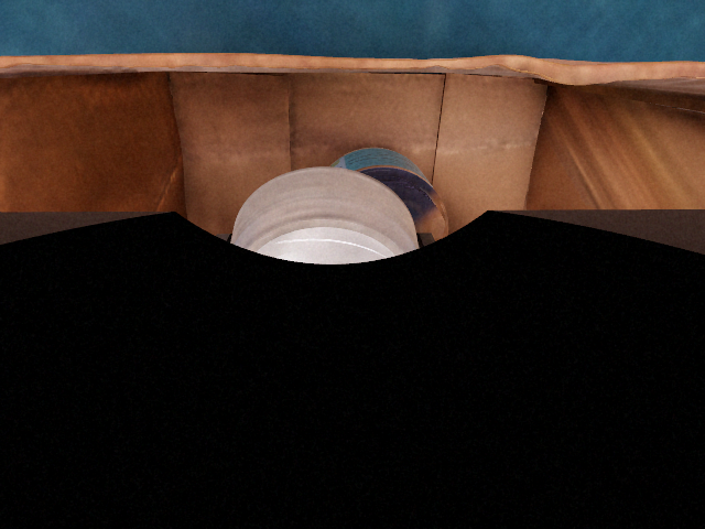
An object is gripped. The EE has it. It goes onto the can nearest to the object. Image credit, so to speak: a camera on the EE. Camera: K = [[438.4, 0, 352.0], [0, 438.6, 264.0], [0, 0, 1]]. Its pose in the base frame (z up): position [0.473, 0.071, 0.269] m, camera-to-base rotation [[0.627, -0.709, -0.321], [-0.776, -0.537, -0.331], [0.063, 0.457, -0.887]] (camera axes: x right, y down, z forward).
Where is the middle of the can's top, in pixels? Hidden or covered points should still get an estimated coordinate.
[384, 248]

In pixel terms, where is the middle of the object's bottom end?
[325, 247]

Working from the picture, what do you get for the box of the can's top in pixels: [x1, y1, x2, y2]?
[320, 186, 447, 303]

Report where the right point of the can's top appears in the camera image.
[449, 237]

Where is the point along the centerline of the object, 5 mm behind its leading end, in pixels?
[325, 255]

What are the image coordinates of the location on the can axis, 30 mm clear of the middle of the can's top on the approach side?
[393, 279]

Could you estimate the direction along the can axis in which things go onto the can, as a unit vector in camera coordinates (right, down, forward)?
[-0.06, -0.46, 0.89]

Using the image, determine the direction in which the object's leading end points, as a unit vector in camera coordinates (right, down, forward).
[-0.04, -0.67, 0.74]

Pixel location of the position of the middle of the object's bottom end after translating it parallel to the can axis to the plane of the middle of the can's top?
[325, 218]

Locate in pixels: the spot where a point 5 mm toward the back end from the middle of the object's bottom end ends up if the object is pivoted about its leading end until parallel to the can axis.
[325, 252]

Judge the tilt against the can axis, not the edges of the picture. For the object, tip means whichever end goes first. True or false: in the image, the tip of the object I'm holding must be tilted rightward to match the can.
False

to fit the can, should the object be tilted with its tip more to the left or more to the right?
left

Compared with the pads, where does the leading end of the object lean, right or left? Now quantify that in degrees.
0°

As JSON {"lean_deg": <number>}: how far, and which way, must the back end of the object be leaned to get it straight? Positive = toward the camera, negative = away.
{"lean_deg": 14}

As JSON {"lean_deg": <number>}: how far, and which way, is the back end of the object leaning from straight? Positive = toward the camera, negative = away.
{"lean_deg": -14}

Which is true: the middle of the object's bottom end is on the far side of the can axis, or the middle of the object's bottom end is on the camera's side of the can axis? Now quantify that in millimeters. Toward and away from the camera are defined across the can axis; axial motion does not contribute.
20.5 mm to the camera's side

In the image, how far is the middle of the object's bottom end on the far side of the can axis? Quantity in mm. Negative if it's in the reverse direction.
-20.5

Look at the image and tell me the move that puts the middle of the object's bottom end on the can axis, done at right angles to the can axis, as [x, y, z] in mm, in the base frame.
[5.0, -32.0, 0.0]

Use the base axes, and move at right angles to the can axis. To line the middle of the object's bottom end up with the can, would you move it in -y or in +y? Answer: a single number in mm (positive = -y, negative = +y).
32.0

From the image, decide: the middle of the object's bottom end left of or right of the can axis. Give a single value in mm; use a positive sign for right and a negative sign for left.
-25.0

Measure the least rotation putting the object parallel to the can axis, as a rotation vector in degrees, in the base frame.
[-8, 12, 0]
